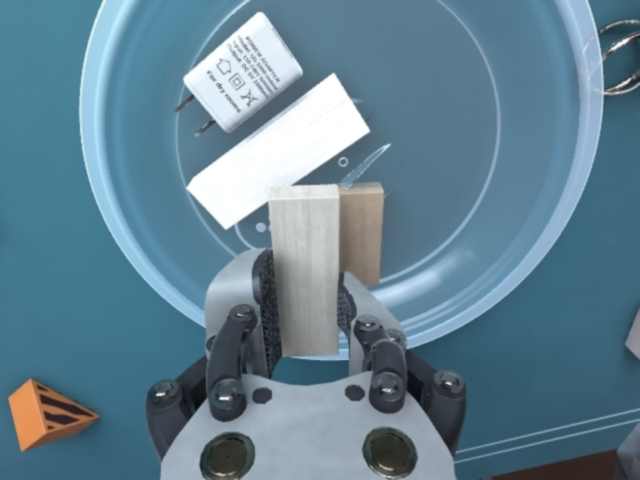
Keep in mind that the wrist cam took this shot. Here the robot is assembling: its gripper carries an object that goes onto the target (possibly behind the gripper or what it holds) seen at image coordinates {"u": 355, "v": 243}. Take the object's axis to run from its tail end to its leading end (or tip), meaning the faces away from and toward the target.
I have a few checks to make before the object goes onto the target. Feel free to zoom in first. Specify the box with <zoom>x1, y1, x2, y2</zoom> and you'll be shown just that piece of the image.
<zoom>180, 120, 420, 360</zoom>
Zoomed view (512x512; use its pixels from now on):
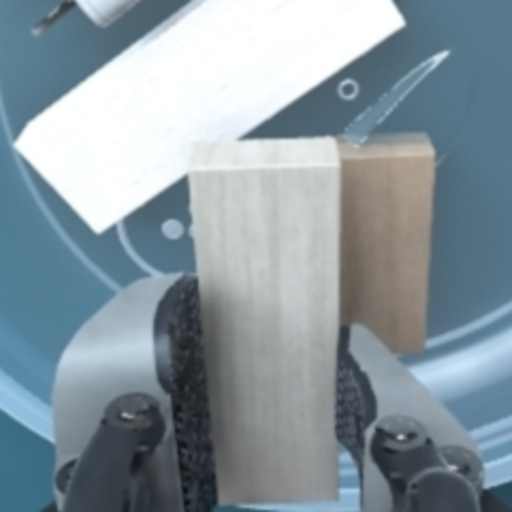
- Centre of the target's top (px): (374, 263)
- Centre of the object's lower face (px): (271, 318)
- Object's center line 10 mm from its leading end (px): (272, 343)
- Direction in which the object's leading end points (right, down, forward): [-0.03, -0.49, 0.87]
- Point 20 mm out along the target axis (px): (384, 305)
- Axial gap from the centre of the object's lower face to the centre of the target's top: 21 mm
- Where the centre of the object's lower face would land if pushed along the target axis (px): (270, 272)
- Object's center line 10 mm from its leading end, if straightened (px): (272, 343)
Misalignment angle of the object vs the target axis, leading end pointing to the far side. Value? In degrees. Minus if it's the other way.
1
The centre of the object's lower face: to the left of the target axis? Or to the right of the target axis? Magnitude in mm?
Left, 27 mm
